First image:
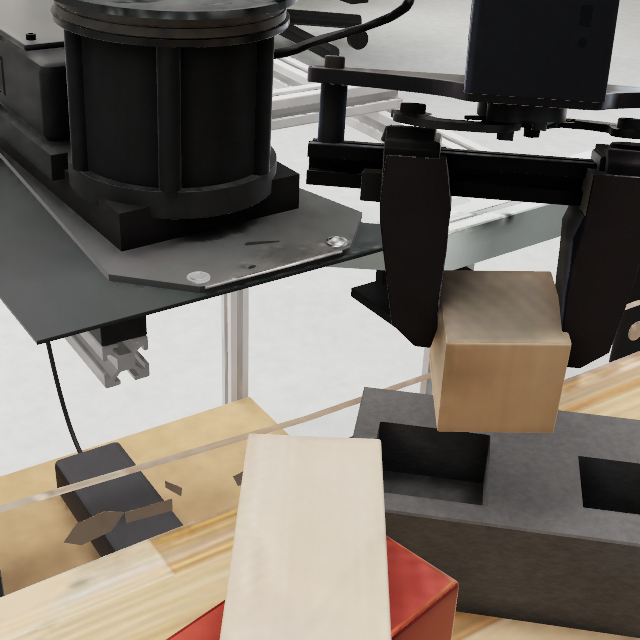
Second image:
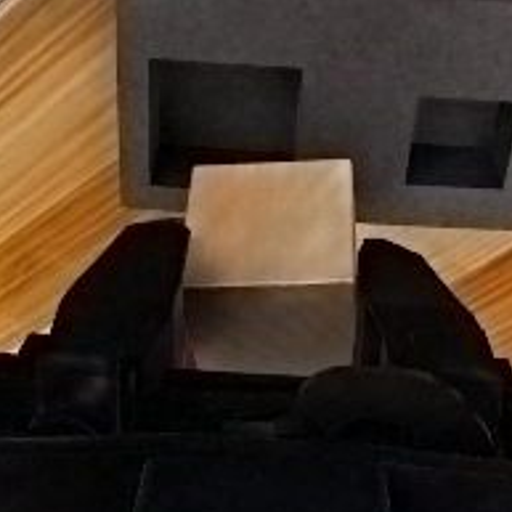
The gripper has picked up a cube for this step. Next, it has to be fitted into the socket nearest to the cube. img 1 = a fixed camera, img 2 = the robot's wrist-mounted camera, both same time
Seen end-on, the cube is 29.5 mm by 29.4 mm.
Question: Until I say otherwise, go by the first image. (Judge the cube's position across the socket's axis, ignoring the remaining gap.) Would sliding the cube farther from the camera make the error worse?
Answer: No
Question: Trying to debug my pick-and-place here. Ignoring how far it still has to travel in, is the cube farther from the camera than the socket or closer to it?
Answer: Closer
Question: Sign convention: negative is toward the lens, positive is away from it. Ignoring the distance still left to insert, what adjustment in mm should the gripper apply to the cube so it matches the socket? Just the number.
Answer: 2.3
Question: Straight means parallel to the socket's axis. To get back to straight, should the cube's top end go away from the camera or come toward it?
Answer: Away
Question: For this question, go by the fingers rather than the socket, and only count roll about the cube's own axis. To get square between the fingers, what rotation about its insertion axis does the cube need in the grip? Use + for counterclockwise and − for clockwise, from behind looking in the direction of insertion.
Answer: -7.7°
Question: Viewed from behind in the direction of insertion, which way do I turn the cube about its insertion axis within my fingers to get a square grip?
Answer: Clockwise
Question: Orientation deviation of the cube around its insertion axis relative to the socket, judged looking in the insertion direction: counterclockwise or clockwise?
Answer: counterclockwise
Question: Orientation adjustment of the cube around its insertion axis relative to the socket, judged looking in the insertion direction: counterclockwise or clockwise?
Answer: clockwise
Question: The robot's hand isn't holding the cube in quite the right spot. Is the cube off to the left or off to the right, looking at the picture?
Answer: It's off to the right.
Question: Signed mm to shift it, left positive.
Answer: 13.0 mm
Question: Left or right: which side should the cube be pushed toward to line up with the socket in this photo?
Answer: left
